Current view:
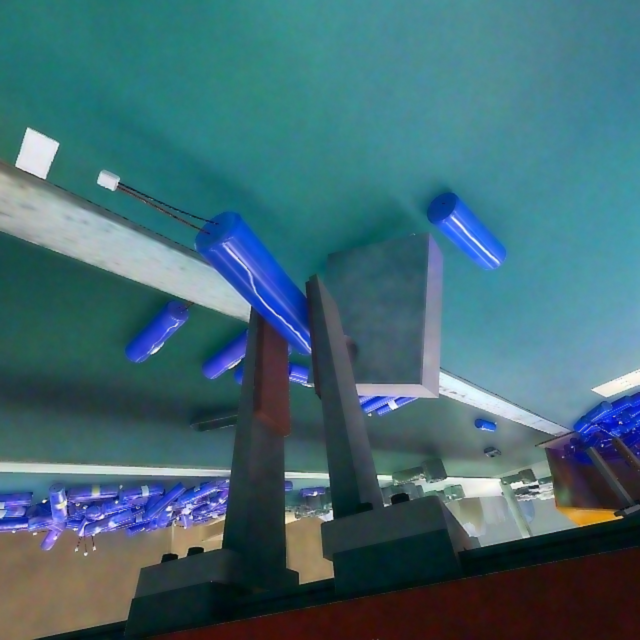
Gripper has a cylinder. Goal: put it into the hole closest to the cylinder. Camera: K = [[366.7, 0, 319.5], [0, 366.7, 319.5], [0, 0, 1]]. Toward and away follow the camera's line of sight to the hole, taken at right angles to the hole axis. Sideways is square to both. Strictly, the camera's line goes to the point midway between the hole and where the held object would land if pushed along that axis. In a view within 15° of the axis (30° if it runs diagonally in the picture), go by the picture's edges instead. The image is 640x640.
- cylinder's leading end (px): [313, 338]
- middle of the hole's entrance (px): [340, 353]
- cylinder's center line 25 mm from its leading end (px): [283, 305]
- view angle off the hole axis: 36°
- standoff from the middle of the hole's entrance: 26.7 mm
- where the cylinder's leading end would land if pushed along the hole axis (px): [342, 357]
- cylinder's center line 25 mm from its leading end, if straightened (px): [277, 316]

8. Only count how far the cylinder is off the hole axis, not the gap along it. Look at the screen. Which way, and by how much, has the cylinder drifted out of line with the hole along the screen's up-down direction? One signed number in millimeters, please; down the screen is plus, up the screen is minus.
+0.8 mm

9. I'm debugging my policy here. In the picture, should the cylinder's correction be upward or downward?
Upward

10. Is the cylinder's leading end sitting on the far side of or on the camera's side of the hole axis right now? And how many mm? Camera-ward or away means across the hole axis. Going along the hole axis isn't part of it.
2.4 mm to the camera's side

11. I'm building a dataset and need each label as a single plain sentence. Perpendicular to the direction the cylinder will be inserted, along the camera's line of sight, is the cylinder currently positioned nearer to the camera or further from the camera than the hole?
It is positioned nearer to the camera.
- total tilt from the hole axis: 12°
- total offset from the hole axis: 2.6 mm
